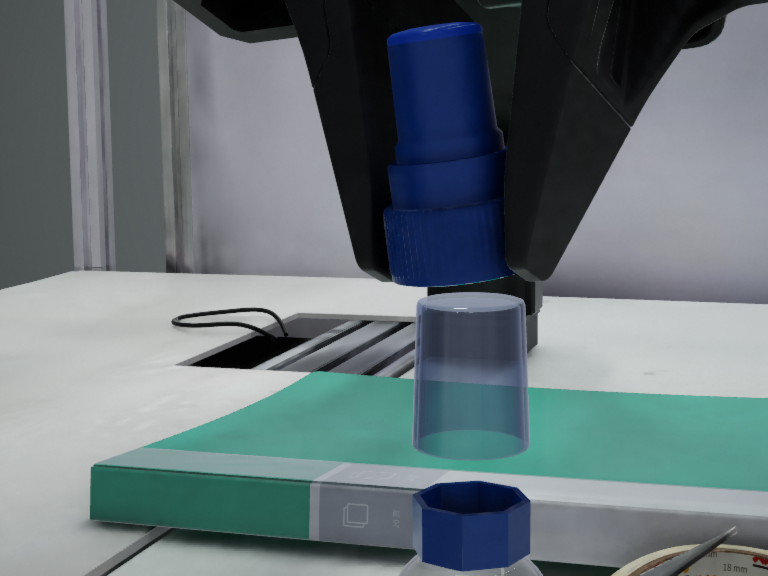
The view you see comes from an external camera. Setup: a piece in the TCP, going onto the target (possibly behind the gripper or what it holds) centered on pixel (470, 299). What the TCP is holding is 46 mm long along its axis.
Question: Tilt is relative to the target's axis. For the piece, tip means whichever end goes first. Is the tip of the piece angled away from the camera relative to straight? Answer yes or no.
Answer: yes
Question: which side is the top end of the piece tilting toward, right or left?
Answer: left
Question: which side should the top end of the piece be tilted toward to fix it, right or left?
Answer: right
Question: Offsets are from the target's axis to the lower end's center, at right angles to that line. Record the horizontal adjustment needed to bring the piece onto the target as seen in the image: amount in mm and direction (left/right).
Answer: 1 mm right
